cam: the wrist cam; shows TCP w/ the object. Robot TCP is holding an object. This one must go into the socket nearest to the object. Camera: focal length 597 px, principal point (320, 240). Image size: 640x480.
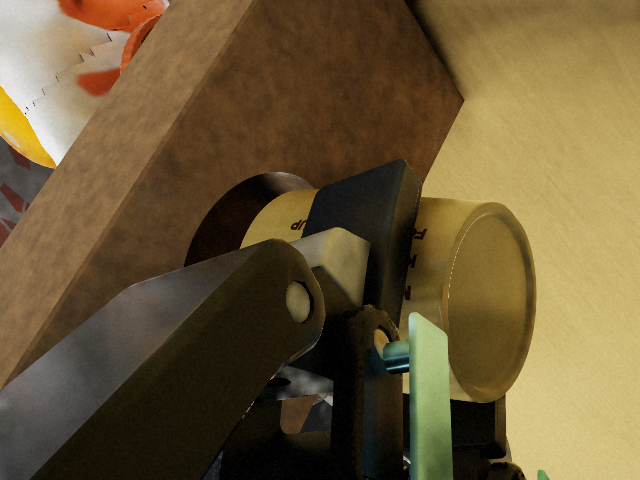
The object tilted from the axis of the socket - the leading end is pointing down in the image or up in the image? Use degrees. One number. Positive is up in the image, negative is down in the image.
-10
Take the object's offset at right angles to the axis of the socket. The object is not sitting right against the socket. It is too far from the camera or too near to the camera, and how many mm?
Too far from the camera, by 5.9 mm.
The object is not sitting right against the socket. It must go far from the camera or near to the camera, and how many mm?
Near to the camera, by 5.9 mm.
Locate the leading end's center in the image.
(305, 283)
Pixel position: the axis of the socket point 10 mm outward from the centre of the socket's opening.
(296, 286)
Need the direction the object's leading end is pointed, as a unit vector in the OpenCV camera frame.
[-0.71, 0.01, 0.70]
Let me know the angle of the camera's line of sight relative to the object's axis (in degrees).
44
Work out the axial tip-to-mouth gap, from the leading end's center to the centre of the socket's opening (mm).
6.6
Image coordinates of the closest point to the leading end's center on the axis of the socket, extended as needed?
(287, 283)
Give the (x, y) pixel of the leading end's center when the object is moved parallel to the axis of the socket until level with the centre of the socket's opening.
(287, 277)
